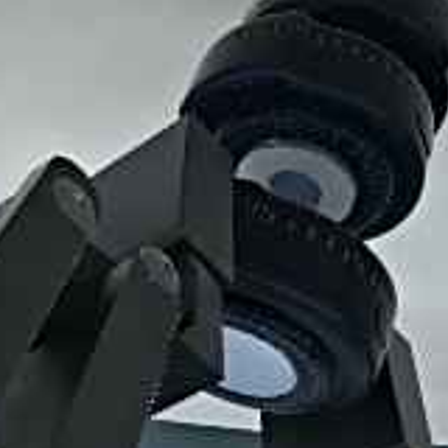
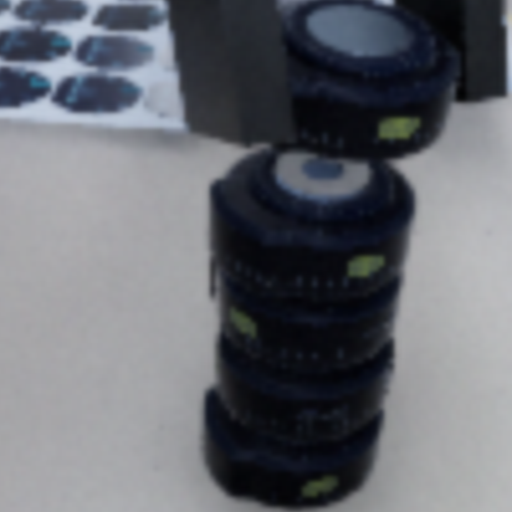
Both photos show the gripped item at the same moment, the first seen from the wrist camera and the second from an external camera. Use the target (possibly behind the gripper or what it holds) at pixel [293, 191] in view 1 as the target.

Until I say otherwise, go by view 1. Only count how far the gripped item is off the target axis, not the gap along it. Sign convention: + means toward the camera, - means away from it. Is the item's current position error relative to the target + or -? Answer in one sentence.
The error is -.
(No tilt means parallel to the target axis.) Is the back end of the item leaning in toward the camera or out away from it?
away
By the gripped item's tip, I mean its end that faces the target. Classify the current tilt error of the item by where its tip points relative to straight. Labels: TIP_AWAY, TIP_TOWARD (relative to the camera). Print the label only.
TIP_TOWARD
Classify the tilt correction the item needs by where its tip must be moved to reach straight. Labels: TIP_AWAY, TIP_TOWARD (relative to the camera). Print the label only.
TIP_AWAY
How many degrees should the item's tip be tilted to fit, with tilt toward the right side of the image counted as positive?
-4°
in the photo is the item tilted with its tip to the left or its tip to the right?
right
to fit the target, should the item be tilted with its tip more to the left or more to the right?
left
